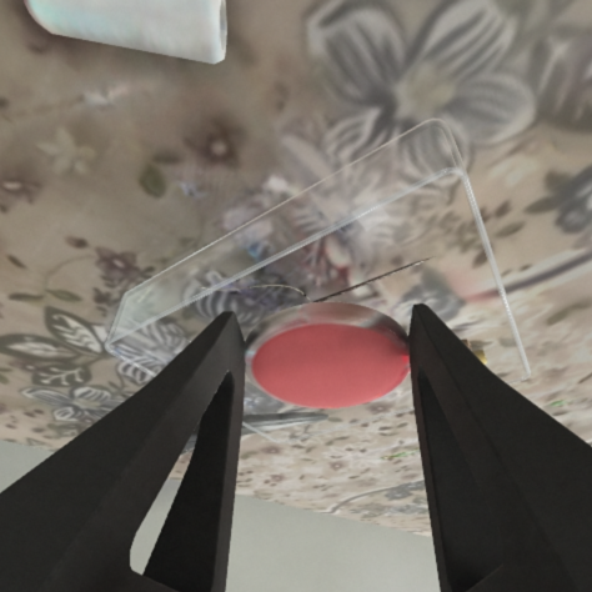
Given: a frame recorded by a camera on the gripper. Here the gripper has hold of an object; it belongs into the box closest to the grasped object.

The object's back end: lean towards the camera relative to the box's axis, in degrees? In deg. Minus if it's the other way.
-1
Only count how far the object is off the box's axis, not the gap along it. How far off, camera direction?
7.2 mm too close to the camera.
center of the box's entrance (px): [332, 363]
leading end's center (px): [327, 355]
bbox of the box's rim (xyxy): [102, 167, 529, 443]
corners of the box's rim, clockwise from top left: [102, 346], [459, 167], [529, 377], [280, 443]
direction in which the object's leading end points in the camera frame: [-0.03, -0.83, 0.56]
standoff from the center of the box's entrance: 2.1 mm
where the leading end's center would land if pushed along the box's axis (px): [327, 349]
